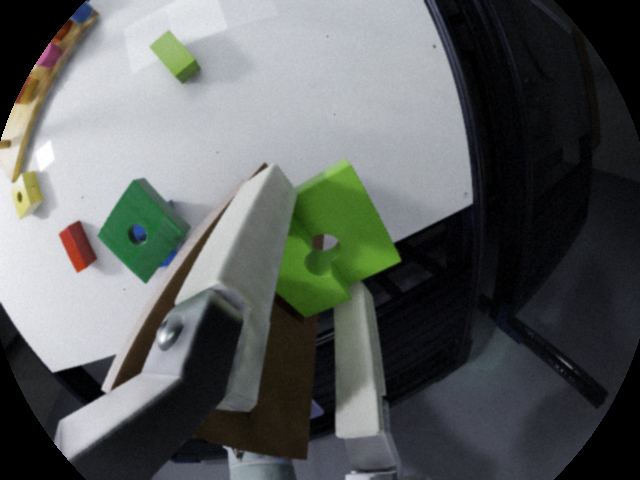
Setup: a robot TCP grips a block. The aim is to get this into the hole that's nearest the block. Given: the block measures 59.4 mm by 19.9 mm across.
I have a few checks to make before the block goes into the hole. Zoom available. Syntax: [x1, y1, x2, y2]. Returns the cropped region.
[90, 150, 370, 430]
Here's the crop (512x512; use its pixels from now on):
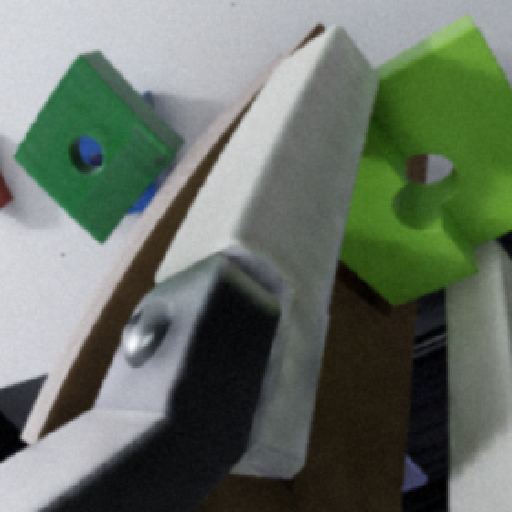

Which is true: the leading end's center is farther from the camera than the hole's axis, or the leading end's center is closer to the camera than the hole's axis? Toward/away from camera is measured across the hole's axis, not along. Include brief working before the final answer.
Leading end at (336, 226), hole at (332, 243)
Gap along the axis ≈ 10.8 mm
Pushed straight in, it lands at (310, 240)
Its miss has a component of 18.1 px closer to the camera
Scale that way ≈ 2.03 px/mm
Offset = 18.1 / 2.03 = 8.9 mm
Final answer: closer

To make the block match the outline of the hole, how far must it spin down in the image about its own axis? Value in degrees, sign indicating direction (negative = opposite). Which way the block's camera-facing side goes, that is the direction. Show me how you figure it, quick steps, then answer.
Across its leading end, its midline runs from (264, 154) to (394, 282)
Matched to the hole, that would run from (266, 151) to (394, 286)
So it's rolled about 3° down in the image
Final answer: -3

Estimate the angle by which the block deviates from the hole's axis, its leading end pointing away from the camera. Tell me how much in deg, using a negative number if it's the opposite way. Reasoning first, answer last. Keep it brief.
Leading end at (336, 226)
50 mm back along its center line: (496, 146)
If it were straight, that would be at (489, 141)
The difference has a component of 4.4 px farther from the camera
At about 0.88 px/mm, that's 4.4 / 0.88 = 5.0 mm
Its back end leans asin(5.0 / 50) = 6° that way, so its leading end points closer to the camera
Final answer: -6

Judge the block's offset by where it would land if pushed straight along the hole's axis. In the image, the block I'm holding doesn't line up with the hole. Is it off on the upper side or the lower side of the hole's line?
upper

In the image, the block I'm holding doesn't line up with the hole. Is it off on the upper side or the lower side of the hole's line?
upper
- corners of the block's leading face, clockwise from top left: (274, 133), (395, 259), (394, 307), (253, 178)
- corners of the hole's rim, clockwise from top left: (273, 157), (396, 271), (390, 320), (248, 203)
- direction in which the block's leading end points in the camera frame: [-0.85, 0.44, 0.28]
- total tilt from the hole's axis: 6°
